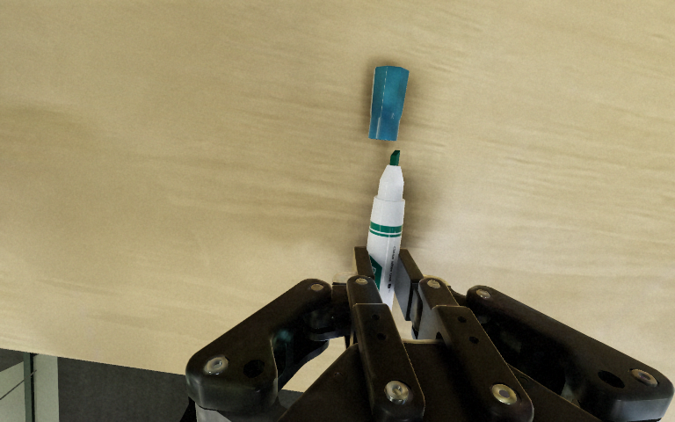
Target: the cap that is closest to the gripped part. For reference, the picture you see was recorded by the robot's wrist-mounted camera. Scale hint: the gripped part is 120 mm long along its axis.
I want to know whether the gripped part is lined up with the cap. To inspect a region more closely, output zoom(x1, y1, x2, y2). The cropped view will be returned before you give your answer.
zoom(340, 130, 440, 230)
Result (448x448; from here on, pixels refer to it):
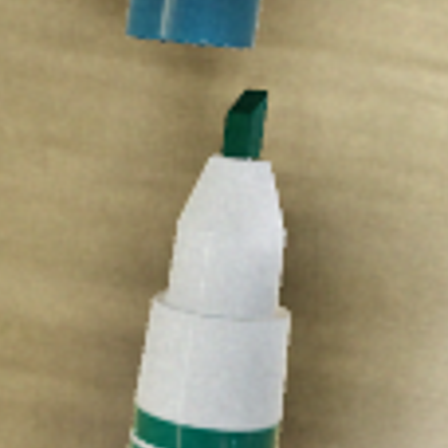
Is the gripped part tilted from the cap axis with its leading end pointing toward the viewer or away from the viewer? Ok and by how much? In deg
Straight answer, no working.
1° toward
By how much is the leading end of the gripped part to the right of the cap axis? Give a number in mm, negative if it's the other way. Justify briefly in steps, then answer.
Leading end at [252, 89], cap at [188, 43]
Gap along the axis ≈ 4.3 mm
Pushed straight in, it lands at [258, 50]
Its miss has a component of 69.5 px to the right
Scale that way ≈ 9.03 px/mm
Offset = 69.5 / 9.03 = 7.7 mm
Answer: 7.7
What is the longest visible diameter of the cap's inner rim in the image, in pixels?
116
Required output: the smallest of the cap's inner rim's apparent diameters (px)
2
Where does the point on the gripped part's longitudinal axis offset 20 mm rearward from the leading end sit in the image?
[229, 265]
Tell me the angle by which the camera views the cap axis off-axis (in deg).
89
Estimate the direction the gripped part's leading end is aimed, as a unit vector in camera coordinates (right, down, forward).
[0.09, -0.97, -0.25]
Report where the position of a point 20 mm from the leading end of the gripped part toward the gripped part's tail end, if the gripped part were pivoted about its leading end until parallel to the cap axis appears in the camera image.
[227, 266]
